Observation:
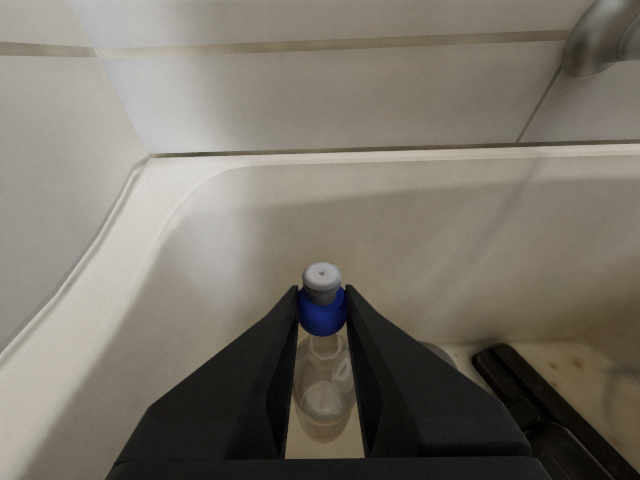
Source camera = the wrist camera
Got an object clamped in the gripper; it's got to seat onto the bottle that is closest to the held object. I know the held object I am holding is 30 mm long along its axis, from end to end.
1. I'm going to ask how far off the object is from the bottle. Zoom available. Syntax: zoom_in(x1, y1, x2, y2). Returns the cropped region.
zoom_in(240, 240, 370, 370)
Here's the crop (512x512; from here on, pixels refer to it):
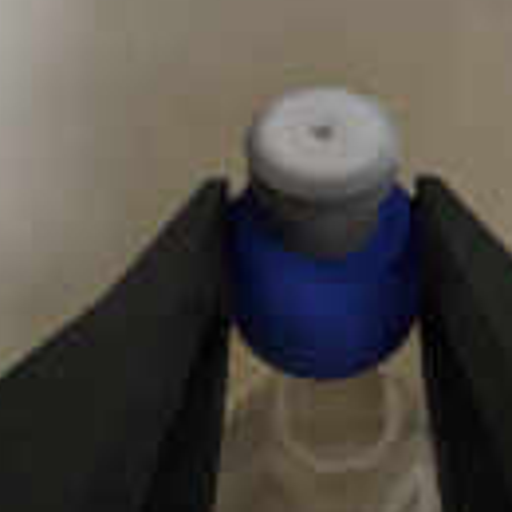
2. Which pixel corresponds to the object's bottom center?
(323, 290)
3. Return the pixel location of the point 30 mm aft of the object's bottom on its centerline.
(321, 133)
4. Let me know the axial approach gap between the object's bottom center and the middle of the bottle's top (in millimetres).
30.7 mm
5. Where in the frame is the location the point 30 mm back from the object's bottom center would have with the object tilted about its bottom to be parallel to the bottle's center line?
(325, 153)
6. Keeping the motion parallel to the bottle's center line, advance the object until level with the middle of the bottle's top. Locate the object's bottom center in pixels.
(322, 389)
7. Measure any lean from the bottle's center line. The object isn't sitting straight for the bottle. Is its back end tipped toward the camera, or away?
Away
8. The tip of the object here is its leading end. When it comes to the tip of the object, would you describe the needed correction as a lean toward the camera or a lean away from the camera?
Away
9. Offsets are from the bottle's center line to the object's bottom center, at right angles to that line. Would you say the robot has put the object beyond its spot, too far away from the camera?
Yes
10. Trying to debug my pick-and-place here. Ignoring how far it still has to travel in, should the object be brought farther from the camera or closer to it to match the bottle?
Closer
